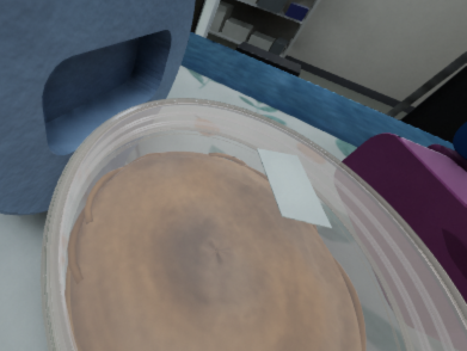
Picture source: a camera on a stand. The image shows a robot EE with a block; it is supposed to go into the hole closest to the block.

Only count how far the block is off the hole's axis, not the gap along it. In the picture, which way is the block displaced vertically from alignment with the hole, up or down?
Up
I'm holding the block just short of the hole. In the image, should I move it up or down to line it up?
down
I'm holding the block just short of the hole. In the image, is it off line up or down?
up
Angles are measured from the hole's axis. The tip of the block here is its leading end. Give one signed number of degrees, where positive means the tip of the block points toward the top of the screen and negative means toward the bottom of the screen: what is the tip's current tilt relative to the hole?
-4.9
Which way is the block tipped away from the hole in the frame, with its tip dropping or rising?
dropping
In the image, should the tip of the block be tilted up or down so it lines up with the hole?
up
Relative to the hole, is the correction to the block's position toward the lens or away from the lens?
Toward the lens
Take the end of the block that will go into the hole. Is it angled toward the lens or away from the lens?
Toward the lens
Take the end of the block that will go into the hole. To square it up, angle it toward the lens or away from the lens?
Away from the lens
